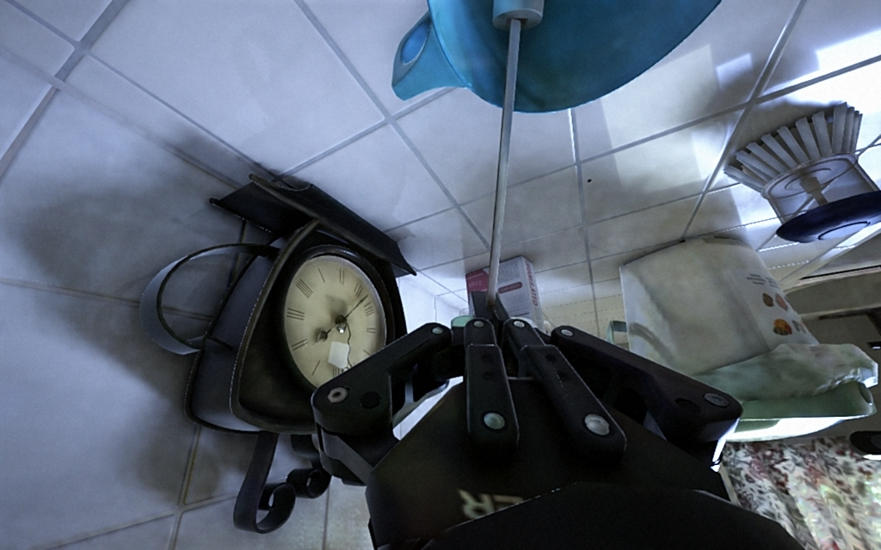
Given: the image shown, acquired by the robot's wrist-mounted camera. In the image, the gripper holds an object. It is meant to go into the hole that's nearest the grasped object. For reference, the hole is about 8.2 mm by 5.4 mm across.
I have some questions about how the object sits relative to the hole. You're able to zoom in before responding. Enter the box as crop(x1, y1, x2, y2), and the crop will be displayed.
crop(460, 0, 580, 120)
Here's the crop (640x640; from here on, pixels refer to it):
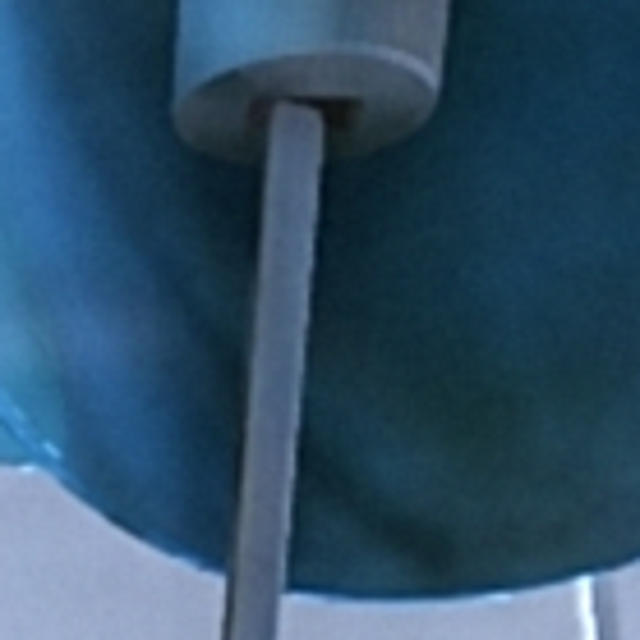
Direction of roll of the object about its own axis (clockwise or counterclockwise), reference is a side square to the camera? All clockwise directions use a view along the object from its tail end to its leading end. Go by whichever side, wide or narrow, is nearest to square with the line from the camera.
Clockwise
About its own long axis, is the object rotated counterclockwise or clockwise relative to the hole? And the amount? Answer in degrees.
Can't tell exactly from this view: somewhere between 42° clockwise and 10° clockwise. I'd look again from closer, or from another side.
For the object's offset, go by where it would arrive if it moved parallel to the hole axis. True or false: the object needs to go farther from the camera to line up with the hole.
True
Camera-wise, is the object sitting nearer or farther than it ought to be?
nearer
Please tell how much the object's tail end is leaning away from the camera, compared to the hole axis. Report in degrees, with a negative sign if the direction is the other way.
-1
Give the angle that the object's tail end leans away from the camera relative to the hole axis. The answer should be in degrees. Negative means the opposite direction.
-1
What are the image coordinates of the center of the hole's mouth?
(302, 113)
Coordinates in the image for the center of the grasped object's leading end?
(293, 109)
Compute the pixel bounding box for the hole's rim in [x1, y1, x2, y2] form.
[239, 95, 368, 130]
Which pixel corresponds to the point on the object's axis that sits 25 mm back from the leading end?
(256, 507)
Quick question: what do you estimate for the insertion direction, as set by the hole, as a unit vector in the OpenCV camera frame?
[0.02, -0.94, -0.35]
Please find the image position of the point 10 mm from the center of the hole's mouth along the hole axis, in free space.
(287, 276)
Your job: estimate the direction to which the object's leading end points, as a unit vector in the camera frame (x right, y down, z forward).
[0.03, -0.94, -0.33]
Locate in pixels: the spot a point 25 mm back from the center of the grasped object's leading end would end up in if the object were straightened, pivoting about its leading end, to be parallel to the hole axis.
(258, 509)
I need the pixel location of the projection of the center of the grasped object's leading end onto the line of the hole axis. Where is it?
(300, 132)
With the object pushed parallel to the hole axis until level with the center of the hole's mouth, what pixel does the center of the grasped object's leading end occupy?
(295, 88)
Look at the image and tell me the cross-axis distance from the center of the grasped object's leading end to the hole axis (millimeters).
4 mm
